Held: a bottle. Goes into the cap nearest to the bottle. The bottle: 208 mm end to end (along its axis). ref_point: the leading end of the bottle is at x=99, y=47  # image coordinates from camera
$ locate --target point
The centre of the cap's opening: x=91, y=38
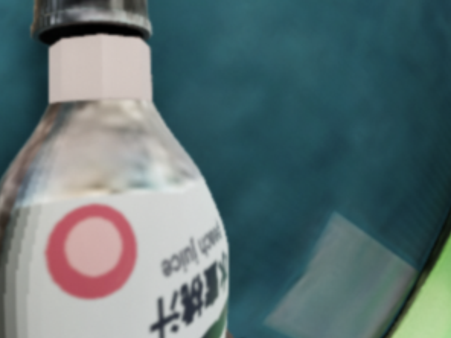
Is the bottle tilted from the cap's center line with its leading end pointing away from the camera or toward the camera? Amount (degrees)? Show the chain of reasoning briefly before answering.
If it were straight, the bottle would be seen about 77° from end-on
It's seen about 77° from end-on
Its tail end leans 77 - 77 = 0°
Final answer: 0°

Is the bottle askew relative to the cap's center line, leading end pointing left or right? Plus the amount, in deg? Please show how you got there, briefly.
Leading end at x=99, y=47
50 mm back along its center line: x=102, y=228
If it were straight, that would be at x=102, y=228
The difference has a component of 0.3 px right
At about 3.75 px/mm, that's 0.3 / 3.75 = 0.1 mm
Its tail end leans asin(0.1 / 50) = 0° that way
Final answer: 0°

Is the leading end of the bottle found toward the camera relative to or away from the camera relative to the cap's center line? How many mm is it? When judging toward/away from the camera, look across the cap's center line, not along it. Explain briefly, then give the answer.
Leading end at x=99, y=47, cap at x=91, y=38
Gap along the axis ≈ 2.5 mm
Pushed straight in, it lands at x=99, y=38
Its miss has a component of 0.8 px away from the camera
Scale that way ≈ 0.9 px/mm
Offset = 0.8 / 0.9 = 0.9 mm
Final answer: Away, 0.9 mm

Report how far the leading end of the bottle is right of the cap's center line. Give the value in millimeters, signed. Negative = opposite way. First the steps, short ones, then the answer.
Leading end at x=99, y=47, cap at x=91, y=38
Gap along the axis ≈ 2.5 mm
Pushed straight in, it lands at x=99, y=38
Its miss has a component of 8.1 px right
Scale that way ≈ 3.59 px/mm
Offset = 8.1 / 3.59 = 2.3 mm
Final answer: 2.3
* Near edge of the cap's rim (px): x=90, y=22
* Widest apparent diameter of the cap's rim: 106 px
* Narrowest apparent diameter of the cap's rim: 27 px
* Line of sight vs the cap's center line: 75°
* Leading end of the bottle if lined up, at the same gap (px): x=91, y=46
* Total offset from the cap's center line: 2.4 mm
